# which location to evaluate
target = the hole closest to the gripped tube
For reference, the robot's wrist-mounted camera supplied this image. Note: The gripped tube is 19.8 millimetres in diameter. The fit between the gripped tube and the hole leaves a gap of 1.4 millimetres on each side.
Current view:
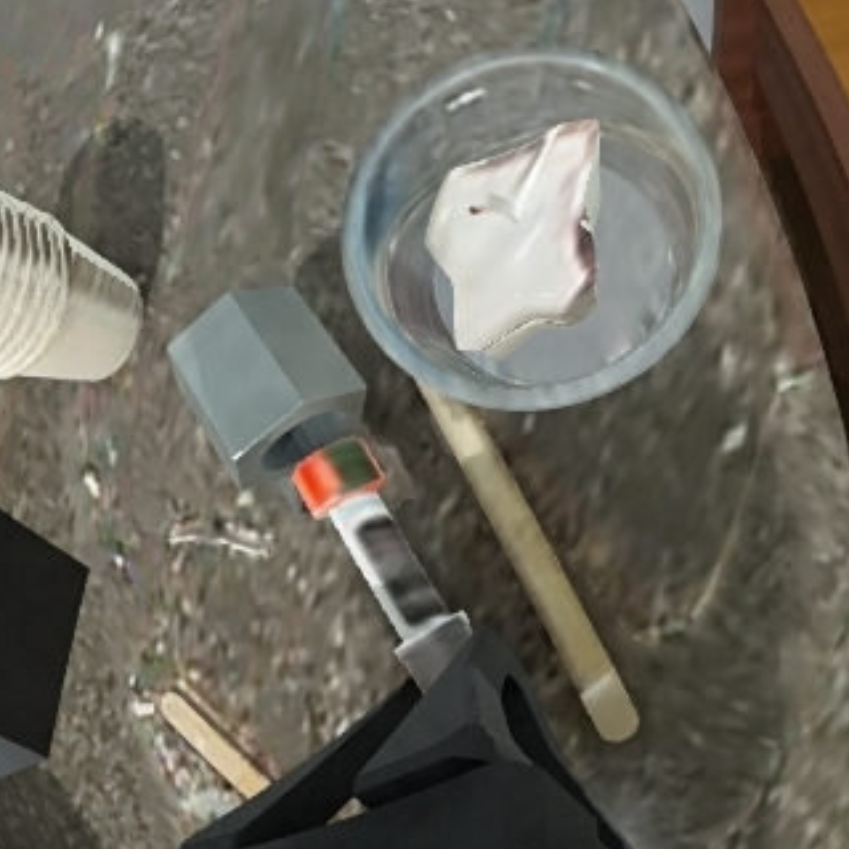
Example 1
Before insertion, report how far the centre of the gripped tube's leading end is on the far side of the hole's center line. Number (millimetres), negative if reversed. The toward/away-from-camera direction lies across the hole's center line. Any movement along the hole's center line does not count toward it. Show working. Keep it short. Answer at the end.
Leading end at (325, 455), hole at (302, 441)
Gap along the axis ≈ 2.1 mm
Pushed straight in, it lands at (320, 448)
Its miss has a component of 16.2 px away from the camera
Scale that way ≈ 1.35 px/mm
Offset = 16.2 / 1.35 = 12.0 mm
Answer: 12.0
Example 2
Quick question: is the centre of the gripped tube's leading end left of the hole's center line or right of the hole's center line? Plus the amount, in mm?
2.7 mm right
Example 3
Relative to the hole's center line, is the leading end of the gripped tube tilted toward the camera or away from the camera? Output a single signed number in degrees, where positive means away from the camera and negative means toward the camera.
-5
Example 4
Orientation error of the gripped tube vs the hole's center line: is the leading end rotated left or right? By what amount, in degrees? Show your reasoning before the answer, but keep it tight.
Leading end at (325, 455)
50 mm back along its center line: (428, 630)
If it were straight, that would be at (442, 621)
The difference has a component of 16.4 px left
At about 4.28 px/mm, that's 16.4 / 4.28 = 3.8 mm
Its tail end leans asin(3.8 / 50) = 4° that way, so its leading end points right
Answer: 4 degrees right
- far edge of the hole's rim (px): (311, 454)
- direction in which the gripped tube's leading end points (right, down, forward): [-0.49, -0.78, 0.39]
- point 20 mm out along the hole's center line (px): (349, 510)
